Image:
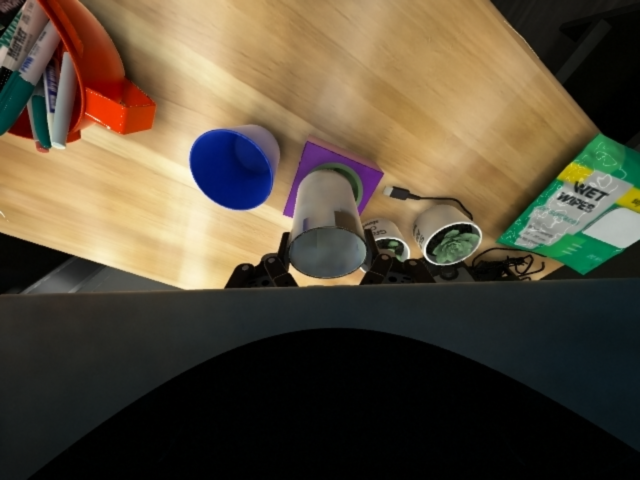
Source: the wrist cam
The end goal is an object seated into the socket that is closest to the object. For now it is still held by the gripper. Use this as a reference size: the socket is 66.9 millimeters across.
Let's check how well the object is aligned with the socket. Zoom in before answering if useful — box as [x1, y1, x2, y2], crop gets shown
[220, 130, 400, 310]
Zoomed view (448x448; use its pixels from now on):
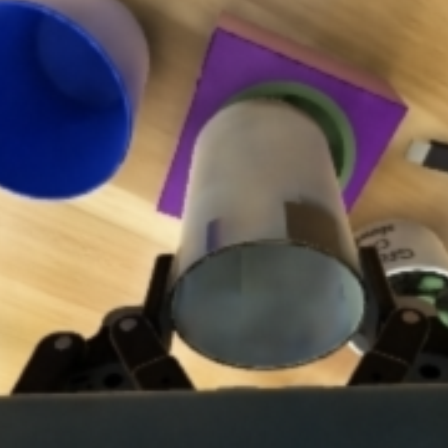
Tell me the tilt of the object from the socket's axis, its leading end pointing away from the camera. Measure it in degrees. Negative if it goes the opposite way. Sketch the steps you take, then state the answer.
Leading end at (260, 158)
50 mm back along its center line: (263, 225)
If it were straight, that would be at (263, 208)
The difference has a component of 17.9 px away from the camera
At about 2.12 px/mm, that's 17.9 / 2.12 = 8.4 mm
Its back end leans asin(8.4 / 50) = 10° that way, so its leading end points toward the camera
Answer: -10
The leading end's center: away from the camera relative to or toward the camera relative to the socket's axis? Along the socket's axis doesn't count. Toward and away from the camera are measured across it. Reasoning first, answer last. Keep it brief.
Leading end at (260, 158), socket at (278, 160)
Gap along the axis ≈ 10.6 mm
Pushed straight in, it lands at (260, 149)
Its miss has a component of 12.4 px toward the camera
Scale that way ≈ 1.87 px/mm
Offset = 12.4 / 1.87 = 6.6 mm
Answer: toward
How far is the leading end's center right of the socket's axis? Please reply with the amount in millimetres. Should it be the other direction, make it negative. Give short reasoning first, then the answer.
Leading end at (260, 158), socket at (278, 160)
Gap along the axis ≈ 10.6 mm
Pushed straight in, it lands at (260, 149)
Its miss has a component of 17.0 px left
Scale that way ≈ 1.98 px/mm
Offset = 17.0 / 1.98 = 8.6 mm
Answer: -8.6
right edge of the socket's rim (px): (344, 153)
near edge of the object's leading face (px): (254, 97)
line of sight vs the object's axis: 33°
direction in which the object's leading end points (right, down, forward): [-0.01, -0.72, 0.70]
